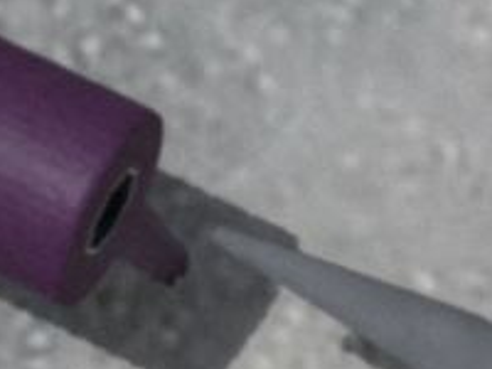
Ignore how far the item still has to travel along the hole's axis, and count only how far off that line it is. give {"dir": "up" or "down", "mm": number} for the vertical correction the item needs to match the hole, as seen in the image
{"dir": "down", "mm": 2}
